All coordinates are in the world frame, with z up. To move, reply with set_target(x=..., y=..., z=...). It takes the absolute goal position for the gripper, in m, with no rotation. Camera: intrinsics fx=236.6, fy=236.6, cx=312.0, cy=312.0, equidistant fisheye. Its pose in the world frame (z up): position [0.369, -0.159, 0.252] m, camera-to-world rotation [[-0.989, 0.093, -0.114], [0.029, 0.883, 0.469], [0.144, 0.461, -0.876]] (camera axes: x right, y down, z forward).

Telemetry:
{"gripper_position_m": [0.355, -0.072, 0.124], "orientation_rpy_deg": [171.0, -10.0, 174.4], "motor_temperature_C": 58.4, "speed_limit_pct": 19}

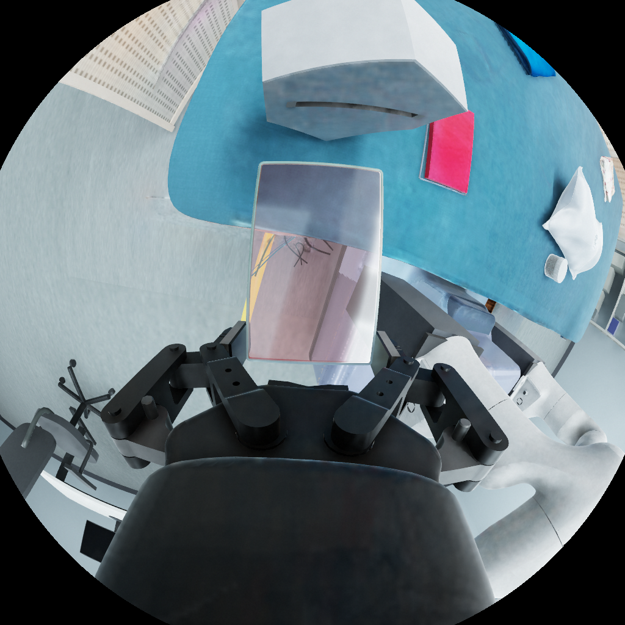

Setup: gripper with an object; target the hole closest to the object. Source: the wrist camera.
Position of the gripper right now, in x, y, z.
[0.355, -0.072, 0.124]
